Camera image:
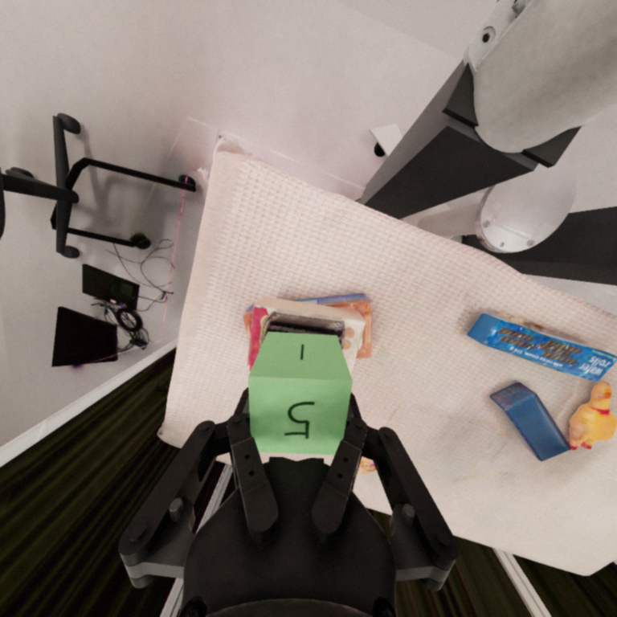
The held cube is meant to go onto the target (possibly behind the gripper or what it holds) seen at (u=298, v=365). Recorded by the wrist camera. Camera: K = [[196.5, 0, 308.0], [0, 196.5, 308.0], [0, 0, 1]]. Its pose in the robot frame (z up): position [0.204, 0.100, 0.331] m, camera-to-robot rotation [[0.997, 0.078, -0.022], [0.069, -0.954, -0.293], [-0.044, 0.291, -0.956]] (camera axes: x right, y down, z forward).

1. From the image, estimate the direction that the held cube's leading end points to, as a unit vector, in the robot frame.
[-0.06, 0.02, -1.00]
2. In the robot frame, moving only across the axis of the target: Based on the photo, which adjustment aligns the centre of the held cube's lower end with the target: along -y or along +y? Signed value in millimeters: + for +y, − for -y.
-9
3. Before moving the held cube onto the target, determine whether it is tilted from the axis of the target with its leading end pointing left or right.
left
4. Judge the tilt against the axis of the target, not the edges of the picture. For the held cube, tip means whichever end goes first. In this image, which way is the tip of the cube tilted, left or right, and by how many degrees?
Left, 3 degrees
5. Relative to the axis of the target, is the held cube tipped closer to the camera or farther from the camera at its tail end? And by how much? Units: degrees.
farther, 1°
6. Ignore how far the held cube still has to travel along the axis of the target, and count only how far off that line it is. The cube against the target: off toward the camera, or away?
toward the camera
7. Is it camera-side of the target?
Yes.
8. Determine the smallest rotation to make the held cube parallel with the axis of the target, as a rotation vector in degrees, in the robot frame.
[-1, -3, 0]
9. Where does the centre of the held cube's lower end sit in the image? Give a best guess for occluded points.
[300, 363]
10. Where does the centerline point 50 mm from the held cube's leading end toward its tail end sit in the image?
[299, 399]
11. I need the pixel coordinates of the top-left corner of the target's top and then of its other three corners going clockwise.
[260, 327], [345, 339], [332, 399], [256, 389]
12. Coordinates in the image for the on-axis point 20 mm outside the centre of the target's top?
[296, 376]
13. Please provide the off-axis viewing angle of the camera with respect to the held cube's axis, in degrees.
34°
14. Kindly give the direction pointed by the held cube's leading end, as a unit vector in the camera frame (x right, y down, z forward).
[-0.01, -0.31, 0.95]
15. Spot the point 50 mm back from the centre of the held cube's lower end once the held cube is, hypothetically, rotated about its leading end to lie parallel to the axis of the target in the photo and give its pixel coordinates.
[295, 397]
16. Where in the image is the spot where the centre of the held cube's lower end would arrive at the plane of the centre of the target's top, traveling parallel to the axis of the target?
[301, 358]
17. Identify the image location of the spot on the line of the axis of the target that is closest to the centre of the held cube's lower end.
[297, 370]
